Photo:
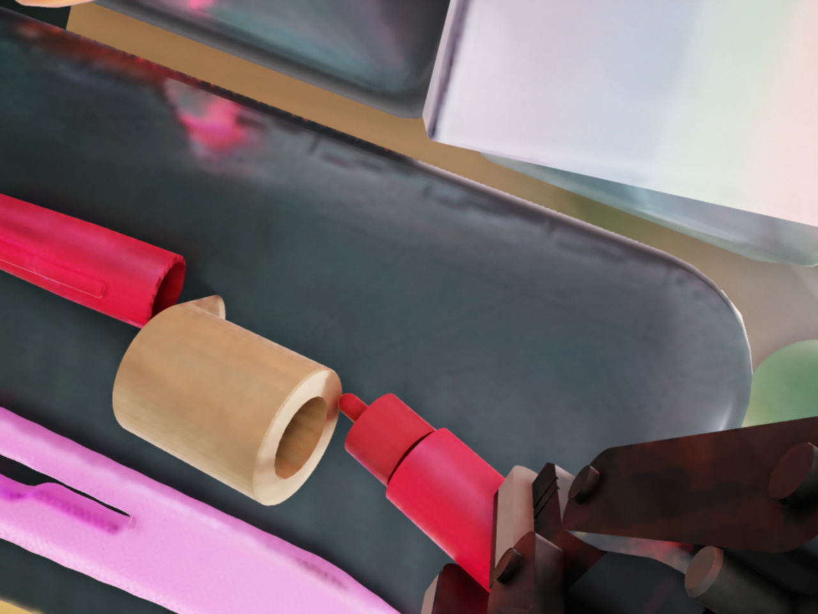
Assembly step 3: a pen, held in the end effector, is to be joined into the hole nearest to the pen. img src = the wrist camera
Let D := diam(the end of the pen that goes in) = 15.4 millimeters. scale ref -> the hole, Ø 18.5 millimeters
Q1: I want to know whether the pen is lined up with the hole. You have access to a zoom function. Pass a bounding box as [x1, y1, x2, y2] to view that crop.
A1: [250, 234, 630, 614]
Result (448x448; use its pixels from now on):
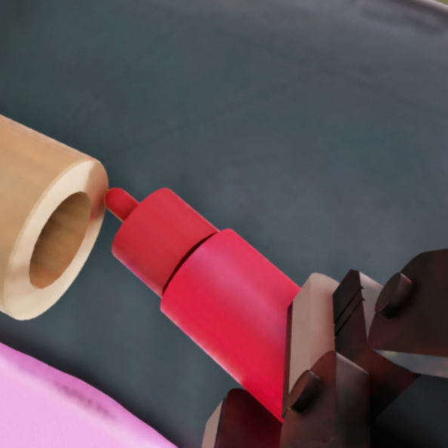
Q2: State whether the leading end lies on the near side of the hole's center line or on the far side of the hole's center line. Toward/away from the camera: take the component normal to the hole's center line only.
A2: Far side
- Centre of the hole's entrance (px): (61,240)
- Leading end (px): (107,192)
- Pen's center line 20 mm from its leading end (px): (187,262)
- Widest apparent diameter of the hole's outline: 107 px
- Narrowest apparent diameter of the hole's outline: 41 px
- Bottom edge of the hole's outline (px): (36,289)
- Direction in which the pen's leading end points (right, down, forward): [-0.72, -0.57, 0.39]
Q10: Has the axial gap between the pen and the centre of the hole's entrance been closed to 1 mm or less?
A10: Yes
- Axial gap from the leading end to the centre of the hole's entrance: 0.001 m
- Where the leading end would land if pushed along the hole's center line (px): (104,190)
